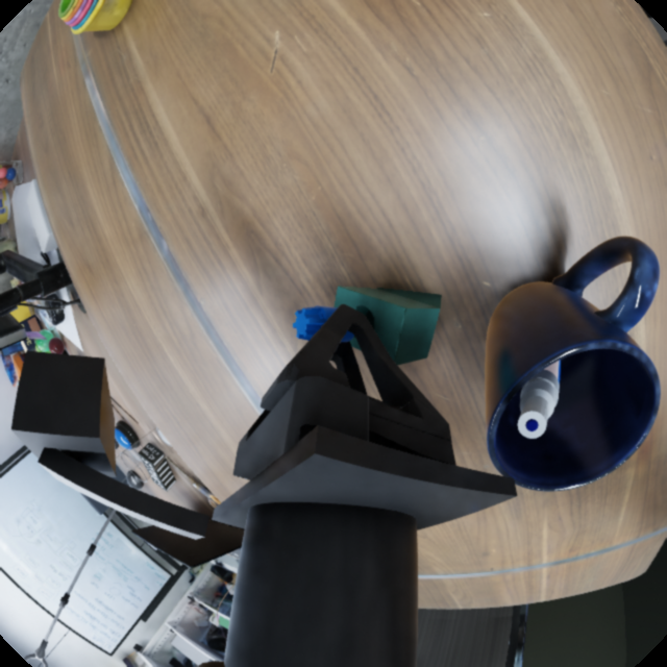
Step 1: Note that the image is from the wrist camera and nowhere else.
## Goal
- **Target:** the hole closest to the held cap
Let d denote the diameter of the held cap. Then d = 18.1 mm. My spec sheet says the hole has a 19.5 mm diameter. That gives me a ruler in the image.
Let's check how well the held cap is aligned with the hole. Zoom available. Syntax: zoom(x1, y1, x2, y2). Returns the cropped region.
zoom(270, 260, 400, 390)
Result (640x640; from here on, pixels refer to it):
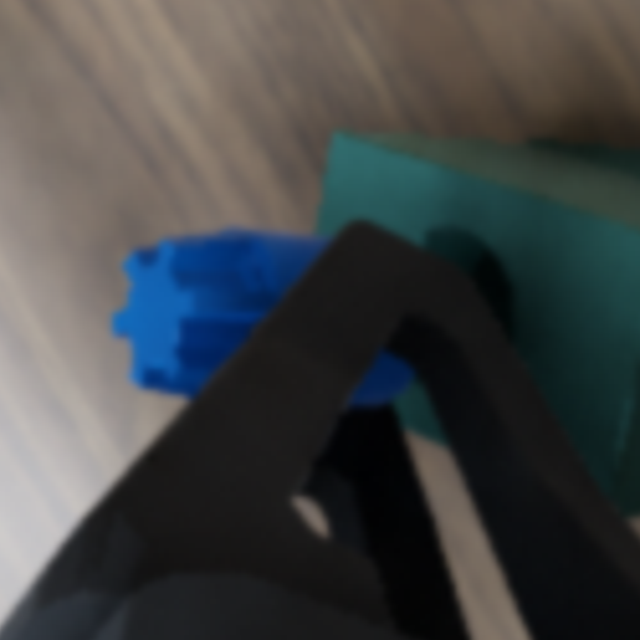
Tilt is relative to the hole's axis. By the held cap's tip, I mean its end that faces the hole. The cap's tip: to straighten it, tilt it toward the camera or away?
Away, by 5°.
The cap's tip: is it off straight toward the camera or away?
Toward, by 5°.
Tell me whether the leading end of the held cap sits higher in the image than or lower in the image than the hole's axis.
lower
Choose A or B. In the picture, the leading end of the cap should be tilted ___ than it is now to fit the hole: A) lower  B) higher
B
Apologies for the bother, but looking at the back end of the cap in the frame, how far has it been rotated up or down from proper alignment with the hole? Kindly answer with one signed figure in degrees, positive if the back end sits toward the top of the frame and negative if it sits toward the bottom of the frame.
+5°
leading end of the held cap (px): [375, 323]
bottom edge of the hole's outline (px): [452, 395]
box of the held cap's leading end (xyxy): [324, 241, 430, 405]
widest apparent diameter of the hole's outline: 169 px
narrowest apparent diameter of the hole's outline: 126 px
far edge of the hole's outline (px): [386, 314]
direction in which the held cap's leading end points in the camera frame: [0.79, 0.02, 0.61]
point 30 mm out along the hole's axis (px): [250, 321]
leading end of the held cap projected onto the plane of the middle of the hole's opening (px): [449, 319]
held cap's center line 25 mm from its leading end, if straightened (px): [196, 334]
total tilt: 7°
